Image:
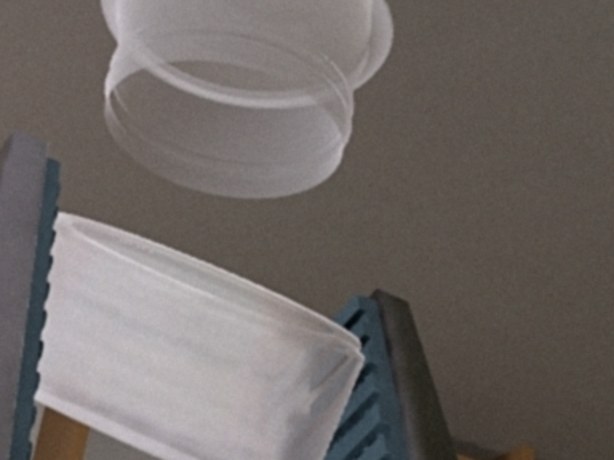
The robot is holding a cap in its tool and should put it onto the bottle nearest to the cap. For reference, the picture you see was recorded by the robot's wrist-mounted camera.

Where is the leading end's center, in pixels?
(199, 277)
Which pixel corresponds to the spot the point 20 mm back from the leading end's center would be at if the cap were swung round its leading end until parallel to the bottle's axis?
(170, 439)
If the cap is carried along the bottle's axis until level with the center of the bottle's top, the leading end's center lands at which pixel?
(228, 116)
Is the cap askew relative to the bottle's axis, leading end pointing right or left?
Right
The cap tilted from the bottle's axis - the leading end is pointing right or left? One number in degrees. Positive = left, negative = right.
-10
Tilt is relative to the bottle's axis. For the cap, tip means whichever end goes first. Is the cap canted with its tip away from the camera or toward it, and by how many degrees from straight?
Tip toward the camera, 21°
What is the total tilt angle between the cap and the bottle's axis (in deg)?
23°
